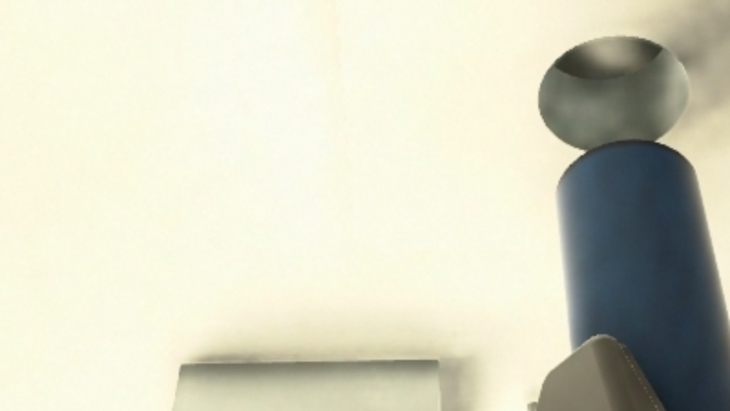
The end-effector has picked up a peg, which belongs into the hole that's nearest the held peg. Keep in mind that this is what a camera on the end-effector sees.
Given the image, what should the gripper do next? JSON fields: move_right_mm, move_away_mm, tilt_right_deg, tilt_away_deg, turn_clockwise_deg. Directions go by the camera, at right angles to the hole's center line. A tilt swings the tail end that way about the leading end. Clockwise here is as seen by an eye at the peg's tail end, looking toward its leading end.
{"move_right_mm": 0.2, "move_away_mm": -4.1, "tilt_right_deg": 0, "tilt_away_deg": 0, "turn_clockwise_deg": 0}
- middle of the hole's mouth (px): (613, 97)
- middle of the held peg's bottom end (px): (626, 191)
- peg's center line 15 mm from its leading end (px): (642, 291)
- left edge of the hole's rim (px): (539, 108)
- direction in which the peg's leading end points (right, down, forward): [-0.06, -0.66, 0.75]
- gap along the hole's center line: 0.011 m
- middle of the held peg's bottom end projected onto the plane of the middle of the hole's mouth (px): (616, 124)
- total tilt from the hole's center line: 1 deg
